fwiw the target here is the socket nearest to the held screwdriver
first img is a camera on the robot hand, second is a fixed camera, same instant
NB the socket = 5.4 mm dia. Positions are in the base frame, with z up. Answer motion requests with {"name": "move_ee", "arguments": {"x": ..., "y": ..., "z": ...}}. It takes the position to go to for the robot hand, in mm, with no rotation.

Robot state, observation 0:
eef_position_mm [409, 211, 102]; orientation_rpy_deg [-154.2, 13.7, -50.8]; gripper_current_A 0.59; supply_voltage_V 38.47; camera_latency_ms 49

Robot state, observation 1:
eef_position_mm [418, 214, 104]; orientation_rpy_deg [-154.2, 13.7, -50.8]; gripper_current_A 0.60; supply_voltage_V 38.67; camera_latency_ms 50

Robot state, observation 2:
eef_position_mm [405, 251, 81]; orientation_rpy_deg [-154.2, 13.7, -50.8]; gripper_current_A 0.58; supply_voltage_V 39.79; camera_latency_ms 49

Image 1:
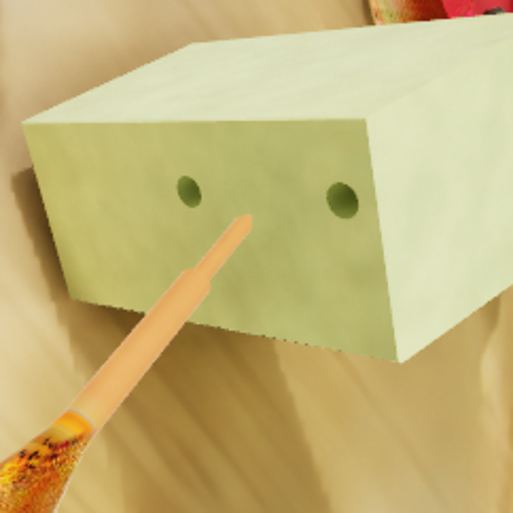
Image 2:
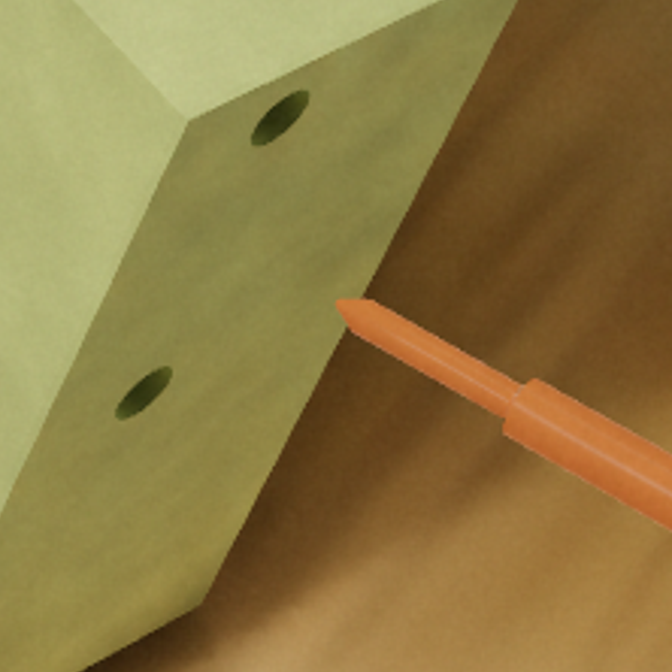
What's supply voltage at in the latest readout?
39.79 V

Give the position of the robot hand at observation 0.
[409, 211, 102]

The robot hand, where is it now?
[405, 251, 81]
